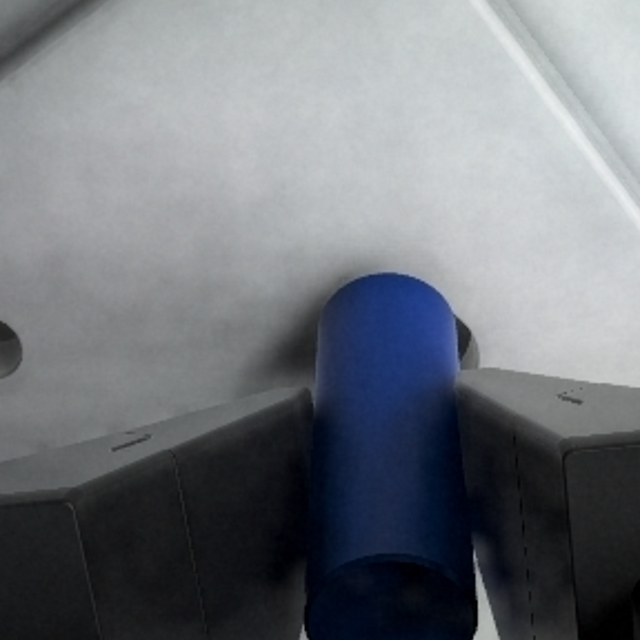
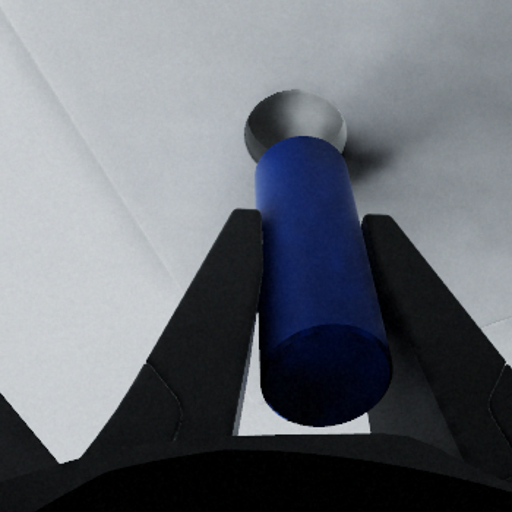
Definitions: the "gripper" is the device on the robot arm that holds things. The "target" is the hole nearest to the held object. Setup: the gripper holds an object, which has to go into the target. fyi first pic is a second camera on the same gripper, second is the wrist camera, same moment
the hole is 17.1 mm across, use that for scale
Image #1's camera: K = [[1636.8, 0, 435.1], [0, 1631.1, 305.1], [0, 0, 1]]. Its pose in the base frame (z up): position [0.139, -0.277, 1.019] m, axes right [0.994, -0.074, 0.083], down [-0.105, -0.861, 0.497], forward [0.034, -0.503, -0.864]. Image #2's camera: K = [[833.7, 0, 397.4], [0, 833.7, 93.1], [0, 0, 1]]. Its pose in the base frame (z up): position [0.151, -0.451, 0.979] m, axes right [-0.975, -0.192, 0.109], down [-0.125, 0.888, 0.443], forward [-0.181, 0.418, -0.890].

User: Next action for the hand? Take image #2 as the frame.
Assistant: Swing the object's tail end 3 degrees left, pivoting on its leading end. Move the object 0.9 mm left and 6.7 mm toward the camera. Then slide it straight in.
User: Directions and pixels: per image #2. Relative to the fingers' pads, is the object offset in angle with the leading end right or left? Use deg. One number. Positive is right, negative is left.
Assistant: 0
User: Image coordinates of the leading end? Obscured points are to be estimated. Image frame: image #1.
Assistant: [387, 329]
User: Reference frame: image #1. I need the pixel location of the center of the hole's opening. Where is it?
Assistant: [406, 364]
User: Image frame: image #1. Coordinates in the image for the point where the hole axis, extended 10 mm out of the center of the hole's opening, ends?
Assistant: [412, 410]
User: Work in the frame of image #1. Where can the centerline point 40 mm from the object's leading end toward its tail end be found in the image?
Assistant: [390, 557]
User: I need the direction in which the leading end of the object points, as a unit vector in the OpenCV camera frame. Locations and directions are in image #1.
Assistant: [-0.03, -0.54, 0.84]
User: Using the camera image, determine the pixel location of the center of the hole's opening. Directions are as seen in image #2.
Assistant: [295, 135]
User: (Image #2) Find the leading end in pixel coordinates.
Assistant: [301, 175]
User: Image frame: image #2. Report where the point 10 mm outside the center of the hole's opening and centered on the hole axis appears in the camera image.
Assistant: [295, 165]
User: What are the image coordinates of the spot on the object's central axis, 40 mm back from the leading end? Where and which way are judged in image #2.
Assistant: [321, 330]
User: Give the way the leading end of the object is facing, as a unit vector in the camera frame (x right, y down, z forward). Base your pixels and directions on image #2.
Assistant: [-0.17, -0.41, 0.90]
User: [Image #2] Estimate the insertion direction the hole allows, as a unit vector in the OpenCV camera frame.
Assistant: [-0.11, -0.44, 0.89]
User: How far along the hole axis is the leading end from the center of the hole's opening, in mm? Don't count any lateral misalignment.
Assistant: 2.3 mm
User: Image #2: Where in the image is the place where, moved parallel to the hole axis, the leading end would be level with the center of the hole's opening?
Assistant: [301, 169]
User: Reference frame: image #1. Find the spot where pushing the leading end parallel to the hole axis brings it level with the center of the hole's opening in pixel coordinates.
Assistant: [386, 319]
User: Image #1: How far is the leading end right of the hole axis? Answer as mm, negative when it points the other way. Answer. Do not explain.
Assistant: -1.7
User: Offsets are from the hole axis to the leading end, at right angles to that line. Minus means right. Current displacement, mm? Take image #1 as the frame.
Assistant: 1.7 mm
